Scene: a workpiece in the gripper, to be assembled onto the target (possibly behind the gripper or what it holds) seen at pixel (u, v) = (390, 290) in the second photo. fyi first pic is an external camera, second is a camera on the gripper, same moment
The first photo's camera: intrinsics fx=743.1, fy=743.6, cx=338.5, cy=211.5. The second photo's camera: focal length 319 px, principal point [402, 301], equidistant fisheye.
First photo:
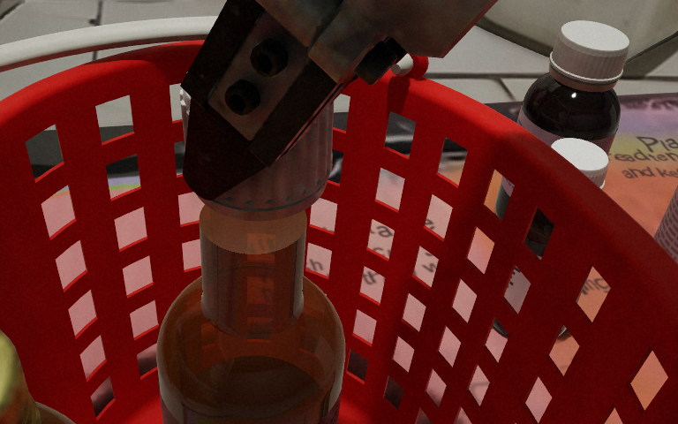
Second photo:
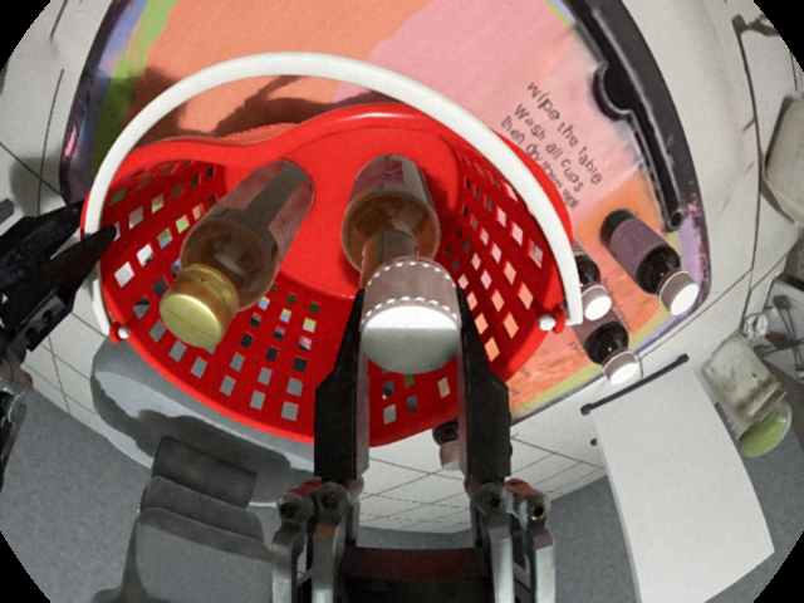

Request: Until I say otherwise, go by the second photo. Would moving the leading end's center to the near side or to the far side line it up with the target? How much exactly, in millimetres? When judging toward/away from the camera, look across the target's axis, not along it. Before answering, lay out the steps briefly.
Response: The second photo: leading end at [411, 291], target at [390, 290]
The first photo: leading end at [260, 176], target at [253, 218]
Let g be the gap along the axis, d the offset away from the second photo's camera, and s the offset to the right in the second photo
s ≈ 7.4 mm
In the second photo it looks 0.6 mm out along the axis: 0.62 g + 0.79 d - 0.04 s = 0.6
In the first photo it looks 9.4 mm out along the axis: 0.77 g - 0.36 d + 0.53 s = 9.4
Solving: g = 5.6 mm, d = -3.3 mm
Answer: 3.3 mm to the far side
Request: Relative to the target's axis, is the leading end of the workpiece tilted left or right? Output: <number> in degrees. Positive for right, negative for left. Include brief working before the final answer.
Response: Leading end at [411, 291]
20 mm back along its center line: [410, 331]
If it were straight, that would be at [414, 331]
The difference has a component of 3.9 px left
At about 3.22 px/mm, that's 3.9 / 3.22 = 1.2 mm
Its tail end leans asin(1.2 / 20) = 3° that way, so its leading end points right
Answer: +3
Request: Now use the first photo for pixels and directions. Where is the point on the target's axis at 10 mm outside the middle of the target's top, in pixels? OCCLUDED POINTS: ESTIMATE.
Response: [254, 182]
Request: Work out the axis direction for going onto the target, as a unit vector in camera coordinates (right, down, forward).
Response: [-0.08, 0.78, 0.63]
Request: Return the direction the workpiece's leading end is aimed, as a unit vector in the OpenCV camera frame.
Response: [-0.05, 0.74, 0.67]
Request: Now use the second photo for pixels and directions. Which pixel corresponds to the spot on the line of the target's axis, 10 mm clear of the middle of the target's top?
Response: [391, 307]
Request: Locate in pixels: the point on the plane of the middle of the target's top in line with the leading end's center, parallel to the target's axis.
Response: [410, 282]
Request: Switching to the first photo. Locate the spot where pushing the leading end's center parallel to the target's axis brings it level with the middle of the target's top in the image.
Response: [259, 196]
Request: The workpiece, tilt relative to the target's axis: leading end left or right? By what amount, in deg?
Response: 2 degrees right
